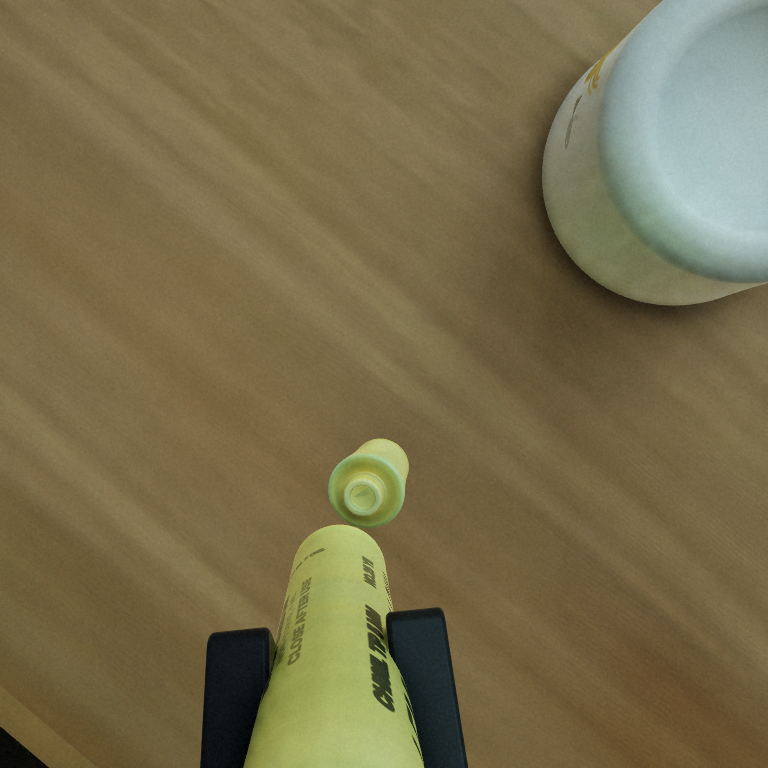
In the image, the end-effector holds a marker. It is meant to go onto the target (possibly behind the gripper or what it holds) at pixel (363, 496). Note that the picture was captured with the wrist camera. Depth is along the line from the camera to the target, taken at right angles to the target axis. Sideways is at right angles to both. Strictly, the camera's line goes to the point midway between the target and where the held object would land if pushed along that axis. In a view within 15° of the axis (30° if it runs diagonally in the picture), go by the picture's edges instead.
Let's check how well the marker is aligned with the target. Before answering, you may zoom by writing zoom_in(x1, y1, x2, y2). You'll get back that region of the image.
zoom_in(250, 440, 470, 660)
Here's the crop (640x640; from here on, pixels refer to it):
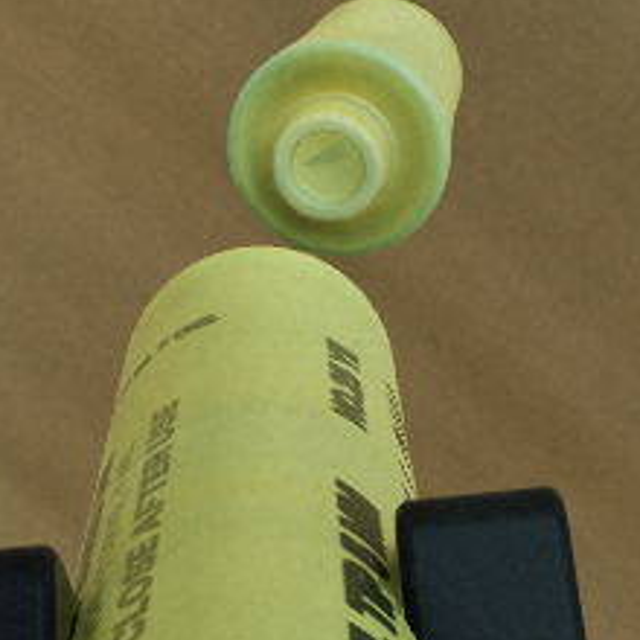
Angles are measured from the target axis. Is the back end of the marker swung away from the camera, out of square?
No
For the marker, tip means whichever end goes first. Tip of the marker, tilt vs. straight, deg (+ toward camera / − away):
-12.7°
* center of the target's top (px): [329, 163]
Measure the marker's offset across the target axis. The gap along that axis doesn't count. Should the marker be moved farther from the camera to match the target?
No
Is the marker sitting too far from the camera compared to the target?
Yes
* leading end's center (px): [259, 375]
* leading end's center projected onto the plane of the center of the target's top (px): [330, 239]
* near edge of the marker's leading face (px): [321, 256]
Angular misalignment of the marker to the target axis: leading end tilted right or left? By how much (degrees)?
6.1° left
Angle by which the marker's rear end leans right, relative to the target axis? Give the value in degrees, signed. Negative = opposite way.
6.1
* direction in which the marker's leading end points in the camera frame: [-0.05, 0.00, 1.00]
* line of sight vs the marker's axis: 14.1°
